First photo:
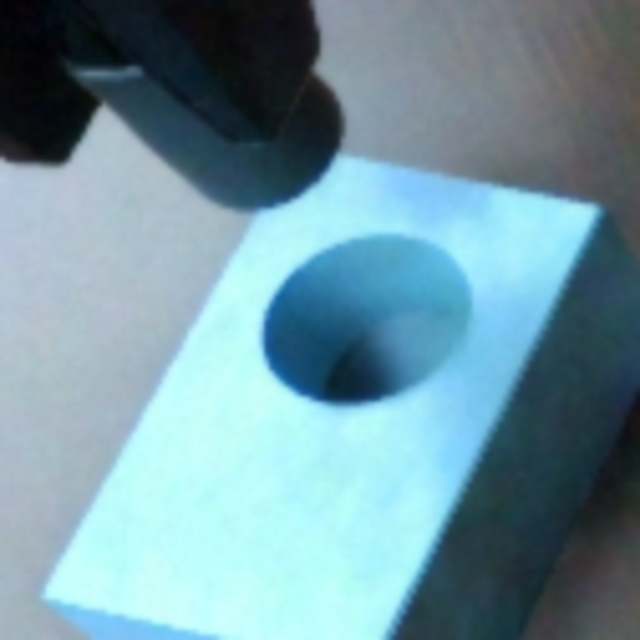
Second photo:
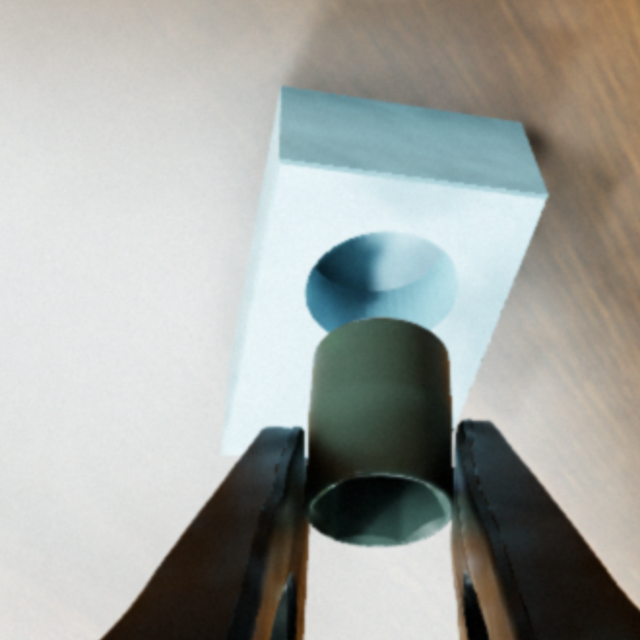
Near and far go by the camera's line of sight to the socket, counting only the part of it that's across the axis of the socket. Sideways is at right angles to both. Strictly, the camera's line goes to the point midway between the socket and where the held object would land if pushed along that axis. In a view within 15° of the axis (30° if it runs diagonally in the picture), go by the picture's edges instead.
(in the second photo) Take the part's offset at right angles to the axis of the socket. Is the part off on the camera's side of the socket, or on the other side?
the camera's side

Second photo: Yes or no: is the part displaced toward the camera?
Yes

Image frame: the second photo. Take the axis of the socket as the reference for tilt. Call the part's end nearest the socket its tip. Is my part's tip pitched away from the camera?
No.

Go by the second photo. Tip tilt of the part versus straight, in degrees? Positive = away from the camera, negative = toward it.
-5°

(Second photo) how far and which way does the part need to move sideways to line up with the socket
1.1 mm right

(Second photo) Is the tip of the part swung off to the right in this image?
Yes.

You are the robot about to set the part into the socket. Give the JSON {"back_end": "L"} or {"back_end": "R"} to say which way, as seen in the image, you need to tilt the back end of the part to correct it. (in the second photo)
{"back_end": "R"}

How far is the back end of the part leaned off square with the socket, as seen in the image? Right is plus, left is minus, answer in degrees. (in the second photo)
-5°
